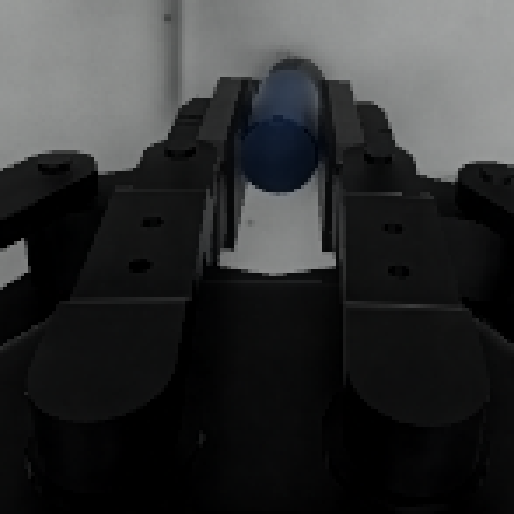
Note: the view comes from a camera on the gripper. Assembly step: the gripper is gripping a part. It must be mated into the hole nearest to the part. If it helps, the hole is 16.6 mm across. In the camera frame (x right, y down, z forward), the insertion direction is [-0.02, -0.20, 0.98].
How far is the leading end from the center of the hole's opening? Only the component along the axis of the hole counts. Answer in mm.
Hard to tell from nearly end-on: about 0 to 12 mm. A side view would help.
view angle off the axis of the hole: 9 deg
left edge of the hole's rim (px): (264, 88)
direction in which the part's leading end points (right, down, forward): [-0.01, -0.26, 0.97]

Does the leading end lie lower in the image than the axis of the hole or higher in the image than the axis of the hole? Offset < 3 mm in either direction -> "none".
none
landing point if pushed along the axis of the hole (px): (288, 93)
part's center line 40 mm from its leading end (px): (281, 142)
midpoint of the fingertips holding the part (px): (283, 132)
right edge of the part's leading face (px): (318, 98)
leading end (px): (287, 98)

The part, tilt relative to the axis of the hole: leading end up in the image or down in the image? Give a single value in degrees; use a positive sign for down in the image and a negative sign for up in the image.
-3

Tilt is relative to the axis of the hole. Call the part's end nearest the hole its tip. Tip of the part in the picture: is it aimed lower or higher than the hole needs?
higher
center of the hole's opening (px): (295, 88)
